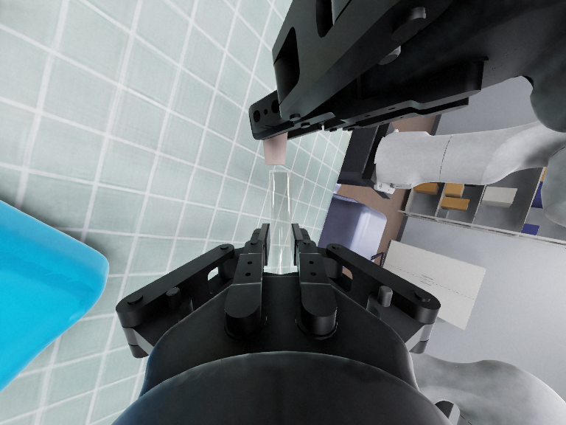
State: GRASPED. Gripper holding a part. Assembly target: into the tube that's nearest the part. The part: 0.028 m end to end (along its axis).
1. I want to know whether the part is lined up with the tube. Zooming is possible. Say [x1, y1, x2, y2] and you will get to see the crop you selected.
[230, 100, 330, 200]
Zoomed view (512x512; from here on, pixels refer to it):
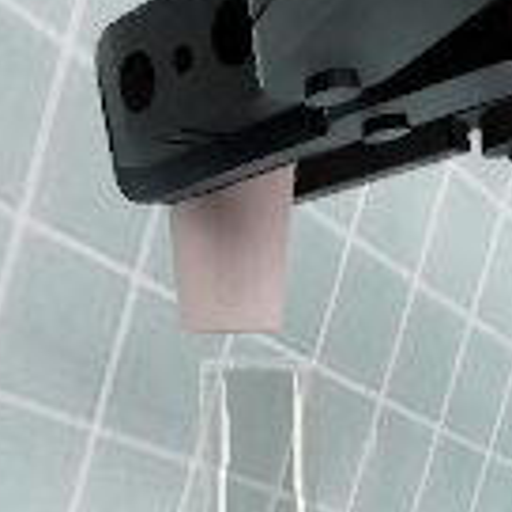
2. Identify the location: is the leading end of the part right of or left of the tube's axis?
Left
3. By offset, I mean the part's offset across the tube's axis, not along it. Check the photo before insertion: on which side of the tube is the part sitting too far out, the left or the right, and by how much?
The left, 4.7 mm
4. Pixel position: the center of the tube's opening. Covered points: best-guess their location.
[260, 360]
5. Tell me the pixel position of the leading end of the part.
[230, 331]
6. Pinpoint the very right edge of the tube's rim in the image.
[313, 361]
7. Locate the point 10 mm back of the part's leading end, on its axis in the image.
[229, 261]
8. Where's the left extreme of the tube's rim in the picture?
[207, 360]
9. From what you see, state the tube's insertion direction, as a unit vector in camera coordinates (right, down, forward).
[-0.01, 0.96, 0.29]
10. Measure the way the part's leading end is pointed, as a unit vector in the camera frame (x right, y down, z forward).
[-0.01, 0.96, 0.29]
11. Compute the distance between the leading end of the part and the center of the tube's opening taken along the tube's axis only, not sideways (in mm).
4.5 mm
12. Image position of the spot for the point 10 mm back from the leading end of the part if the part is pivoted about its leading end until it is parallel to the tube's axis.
[229, 261]
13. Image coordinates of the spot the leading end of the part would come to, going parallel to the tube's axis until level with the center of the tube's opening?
[230, 362]
